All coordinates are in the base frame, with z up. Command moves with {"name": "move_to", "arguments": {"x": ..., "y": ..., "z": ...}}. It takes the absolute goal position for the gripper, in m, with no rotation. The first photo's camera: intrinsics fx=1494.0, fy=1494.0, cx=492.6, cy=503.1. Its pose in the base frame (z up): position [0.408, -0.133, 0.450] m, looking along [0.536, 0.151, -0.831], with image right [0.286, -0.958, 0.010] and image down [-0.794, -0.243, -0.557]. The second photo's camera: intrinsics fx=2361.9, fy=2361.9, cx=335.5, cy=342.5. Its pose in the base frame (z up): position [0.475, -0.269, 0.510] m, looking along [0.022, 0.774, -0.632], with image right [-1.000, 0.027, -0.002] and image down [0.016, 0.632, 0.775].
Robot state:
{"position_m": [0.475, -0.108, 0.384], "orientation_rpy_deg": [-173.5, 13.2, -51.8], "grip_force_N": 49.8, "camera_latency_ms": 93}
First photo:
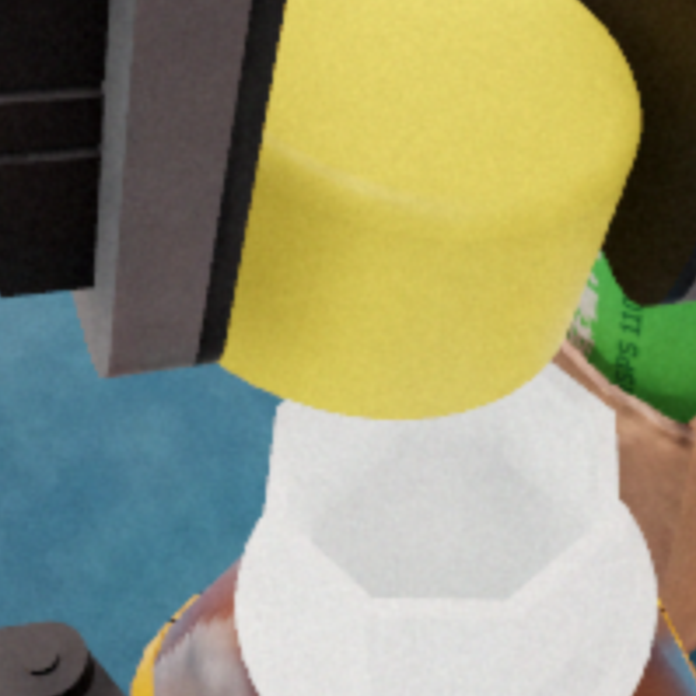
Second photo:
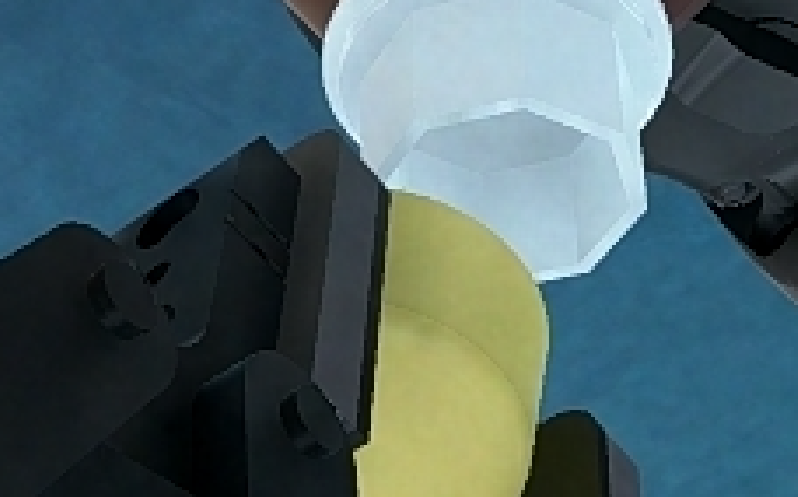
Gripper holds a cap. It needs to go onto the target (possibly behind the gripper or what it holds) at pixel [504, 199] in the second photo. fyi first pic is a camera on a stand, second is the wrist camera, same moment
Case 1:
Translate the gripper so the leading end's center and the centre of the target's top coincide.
{"name": "move_to", "arguments": {"x": 0.464, "y": -0.118, "z": 0.378}}
